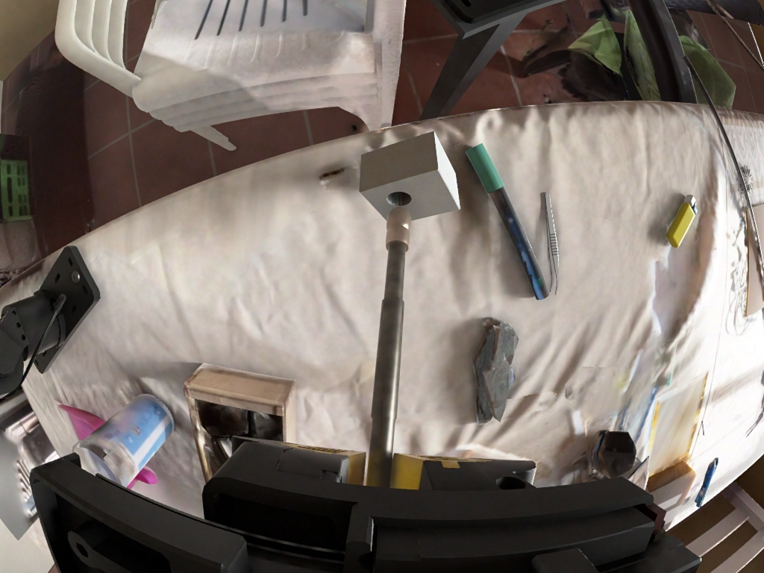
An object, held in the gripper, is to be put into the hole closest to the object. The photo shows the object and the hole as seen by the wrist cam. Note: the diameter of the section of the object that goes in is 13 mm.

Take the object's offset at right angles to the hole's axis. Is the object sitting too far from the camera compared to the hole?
Yes
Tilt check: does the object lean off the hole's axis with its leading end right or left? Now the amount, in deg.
Right, 4°
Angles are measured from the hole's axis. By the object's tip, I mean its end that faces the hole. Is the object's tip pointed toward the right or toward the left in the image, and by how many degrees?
Toward the right, 4°
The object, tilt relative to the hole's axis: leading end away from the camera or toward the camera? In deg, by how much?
Away, 11°
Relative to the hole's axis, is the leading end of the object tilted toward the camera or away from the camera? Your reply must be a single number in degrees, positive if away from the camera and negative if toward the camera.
11
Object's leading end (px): [399, 211]
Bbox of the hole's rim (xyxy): [386, 191, 411, 206]
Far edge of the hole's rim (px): [399, 206]
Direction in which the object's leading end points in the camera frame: [0.08, -0.84, 0.53]
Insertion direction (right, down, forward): [0.01, -0.93, 0.36]
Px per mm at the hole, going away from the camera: 1.0
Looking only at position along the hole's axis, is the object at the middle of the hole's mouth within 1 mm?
No
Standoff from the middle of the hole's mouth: 6.6 mm
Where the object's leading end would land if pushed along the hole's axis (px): [399, 202]
